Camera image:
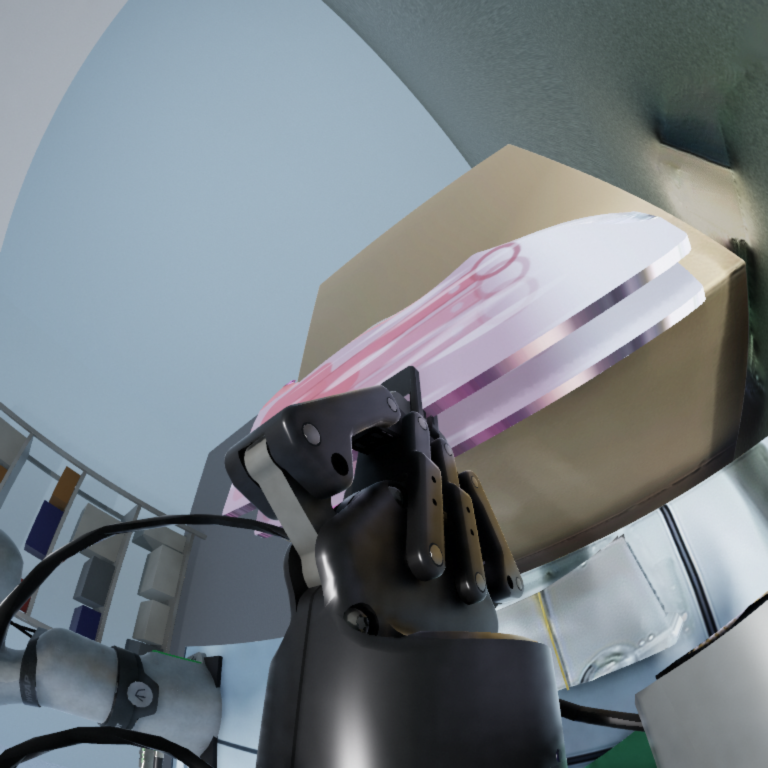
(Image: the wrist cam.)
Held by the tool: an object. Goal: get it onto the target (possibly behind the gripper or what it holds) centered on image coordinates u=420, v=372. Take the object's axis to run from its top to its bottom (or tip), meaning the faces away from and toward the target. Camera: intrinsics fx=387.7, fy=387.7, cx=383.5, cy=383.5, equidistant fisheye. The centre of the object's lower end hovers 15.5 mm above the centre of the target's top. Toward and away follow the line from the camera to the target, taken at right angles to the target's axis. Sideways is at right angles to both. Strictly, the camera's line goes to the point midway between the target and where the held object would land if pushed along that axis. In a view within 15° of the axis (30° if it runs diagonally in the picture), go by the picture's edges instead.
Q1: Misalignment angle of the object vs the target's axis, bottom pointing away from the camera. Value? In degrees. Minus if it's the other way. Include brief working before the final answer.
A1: If it were straight, the object would be seen about 59° from end-on
It's seen about 63° from end-on
Its top leans 63 - 59 = 4° away from the camera, so its bottom points towards the camera
So: -4
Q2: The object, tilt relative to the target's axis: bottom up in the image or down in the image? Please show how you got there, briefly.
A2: Bottom at (403, 357)
10 mm back along its center line: (392, 345)
If it were straight, that would be at (392, 345)
The difference has a component of 0.5 px up in the image
At about 1.86 px/mm, that's 0.5 / 1.86 = 0.3 mm
Its top leans asin(0.3 / 10) = 2° that way, so its bottom points down in the image
So: Down
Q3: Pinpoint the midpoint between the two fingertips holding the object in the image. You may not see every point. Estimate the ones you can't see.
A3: (405, 385)
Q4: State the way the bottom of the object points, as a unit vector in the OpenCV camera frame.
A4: [0.64, 0.62, 0.46]
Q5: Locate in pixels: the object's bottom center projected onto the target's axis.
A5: (404, 356)
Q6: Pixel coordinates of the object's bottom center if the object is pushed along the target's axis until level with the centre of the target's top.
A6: (420, 373)
